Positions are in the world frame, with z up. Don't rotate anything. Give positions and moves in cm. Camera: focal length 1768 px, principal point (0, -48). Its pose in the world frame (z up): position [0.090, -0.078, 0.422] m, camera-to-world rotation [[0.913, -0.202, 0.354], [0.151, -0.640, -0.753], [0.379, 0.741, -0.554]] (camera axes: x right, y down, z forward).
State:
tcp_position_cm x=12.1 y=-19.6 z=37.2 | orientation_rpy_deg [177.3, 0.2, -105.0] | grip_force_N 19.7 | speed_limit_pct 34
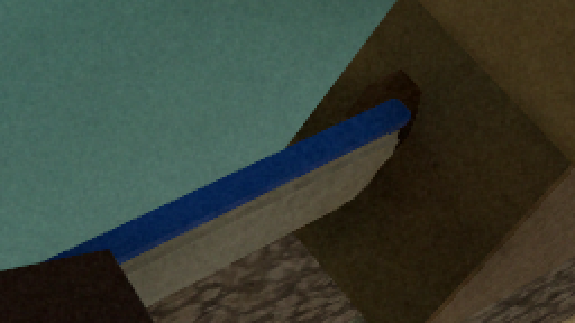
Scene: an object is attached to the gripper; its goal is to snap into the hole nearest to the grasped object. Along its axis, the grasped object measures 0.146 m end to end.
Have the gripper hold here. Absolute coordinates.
x=12.1 y=-19.6 z=37.2
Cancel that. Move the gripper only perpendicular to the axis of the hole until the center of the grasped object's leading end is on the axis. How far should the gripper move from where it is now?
x=0.0 y=0.0 z=-0.2
